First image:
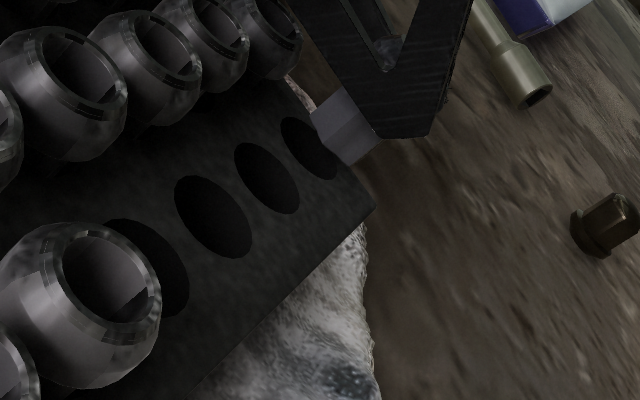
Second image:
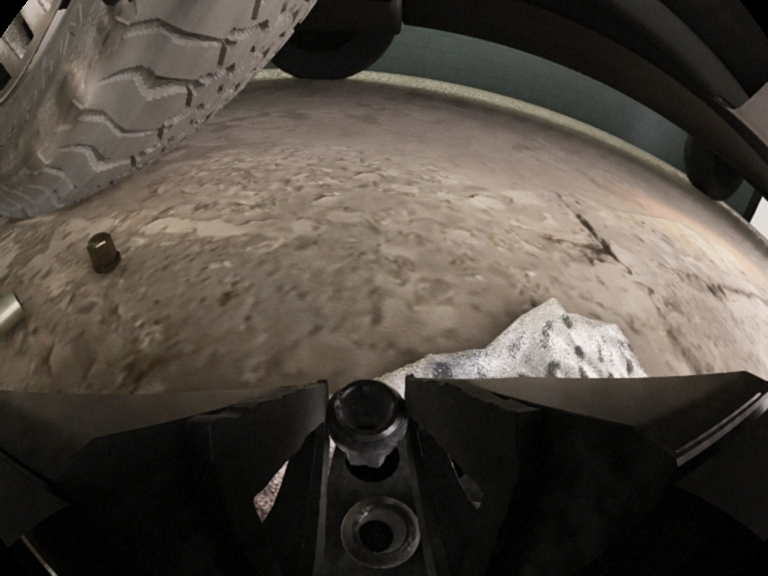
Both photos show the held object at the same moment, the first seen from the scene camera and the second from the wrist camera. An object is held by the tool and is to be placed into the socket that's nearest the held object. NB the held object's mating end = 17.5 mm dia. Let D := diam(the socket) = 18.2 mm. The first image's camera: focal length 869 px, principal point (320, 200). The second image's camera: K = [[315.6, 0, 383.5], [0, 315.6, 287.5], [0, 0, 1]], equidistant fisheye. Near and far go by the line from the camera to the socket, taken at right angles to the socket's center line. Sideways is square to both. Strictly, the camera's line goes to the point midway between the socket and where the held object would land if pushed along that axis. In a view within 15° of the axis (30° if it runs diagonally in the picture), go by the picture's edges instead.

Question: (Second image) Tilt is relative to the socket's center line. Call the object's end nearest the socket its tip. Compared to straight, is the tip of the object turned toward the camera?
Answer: No
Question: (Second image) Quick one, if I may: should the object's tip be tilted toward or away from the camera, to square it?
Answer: Toward
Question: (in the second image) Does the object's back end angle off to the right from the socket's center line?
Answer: No
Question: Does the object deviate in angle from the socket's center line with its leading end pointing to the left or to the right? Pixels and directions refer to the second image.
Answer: Right
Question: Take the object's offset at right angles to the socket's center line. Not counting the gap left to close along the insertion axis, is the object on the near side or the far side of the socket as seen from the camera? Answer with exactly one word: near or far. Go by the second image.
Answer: far
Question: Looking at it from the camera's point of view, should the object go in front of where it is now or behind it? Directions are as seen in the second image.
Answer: front
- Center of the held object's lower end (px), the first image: (334, 139)
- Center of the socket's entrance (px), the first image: (309, 148)
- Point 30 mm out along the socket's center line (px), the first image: (402, 69)
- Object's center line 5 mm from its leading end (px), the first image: (349, 126)
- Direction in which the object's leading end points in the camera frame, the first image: [-0.71, 0.58, 0.39]
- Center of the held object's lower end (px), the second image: (367, 445)
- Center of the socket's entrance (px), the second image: (372, 456)
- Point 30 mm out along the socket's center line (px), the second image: (381, 420)
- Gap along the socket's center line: 5.6 mm
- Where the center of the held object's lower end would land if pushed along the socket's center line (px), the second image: (366, 450)
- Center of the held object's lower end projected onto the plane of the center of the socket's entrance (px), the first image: (317, 153)
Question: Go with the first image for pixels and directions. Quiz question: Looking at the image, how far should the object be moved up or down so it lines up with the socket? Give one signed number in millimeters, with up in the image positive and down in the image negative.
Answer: +2.2 mm
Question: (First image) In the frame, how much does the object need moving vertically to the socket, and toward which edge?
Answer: 2.2 mm, toward the top edge
